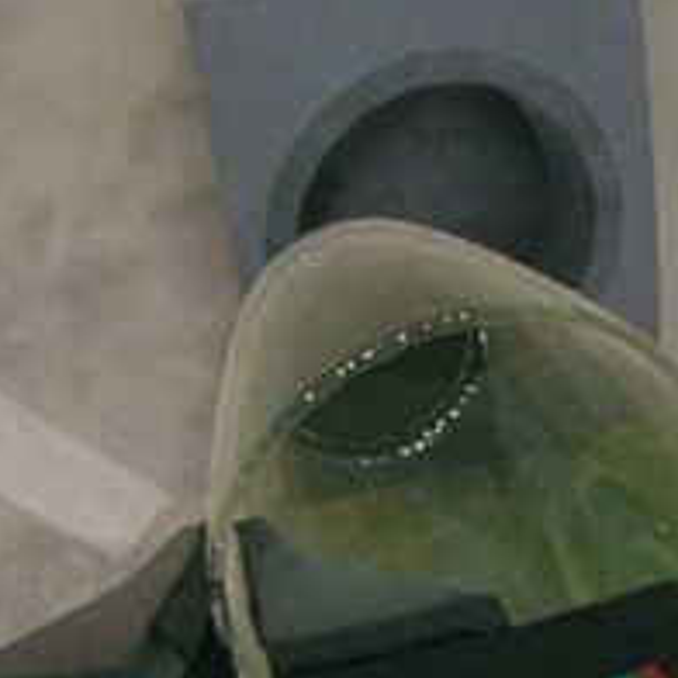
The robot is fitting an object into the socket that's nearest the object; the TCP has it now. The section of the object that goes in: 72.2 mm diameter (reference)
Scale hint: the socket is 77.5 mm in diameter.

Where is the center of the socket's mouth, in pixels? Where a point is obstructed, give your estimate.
[453, 237]
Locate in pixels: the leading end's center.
[363, 344]
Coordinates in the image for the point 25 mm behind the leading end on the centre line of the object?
[388, 386]
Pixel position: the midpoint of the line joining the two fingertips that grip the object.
[231, 545]
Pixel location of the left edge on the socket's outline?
[296, 246]
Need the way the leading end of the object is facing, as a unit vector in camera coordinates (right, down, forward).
[-0.17, -0.23, 0.96]
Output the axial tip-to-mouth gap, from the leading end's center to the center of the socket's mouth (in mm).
11.7
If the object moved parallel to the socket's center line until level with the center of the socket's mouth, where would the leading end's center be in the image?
[354, 324]
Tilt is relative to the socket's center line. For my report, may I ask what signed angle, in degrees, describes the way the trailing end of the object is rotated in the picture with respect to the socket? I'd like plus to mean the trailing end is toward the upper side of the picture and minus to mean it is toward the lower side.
+3°
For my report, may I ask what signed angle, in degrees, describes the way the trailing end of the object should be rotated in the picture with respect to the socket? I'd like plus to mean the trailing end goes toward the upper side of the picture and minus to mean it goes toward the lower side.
-3°
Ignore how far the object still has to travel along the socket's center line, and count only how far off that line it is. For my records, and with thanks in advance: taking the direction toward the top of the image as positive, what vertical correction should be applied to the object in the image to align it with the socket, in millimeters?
+21.4 mm
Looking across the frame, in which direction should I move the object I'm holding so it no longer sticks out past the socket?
To the right.
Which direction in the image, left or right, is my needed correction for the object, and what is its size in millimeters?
Right, 24.3 mm
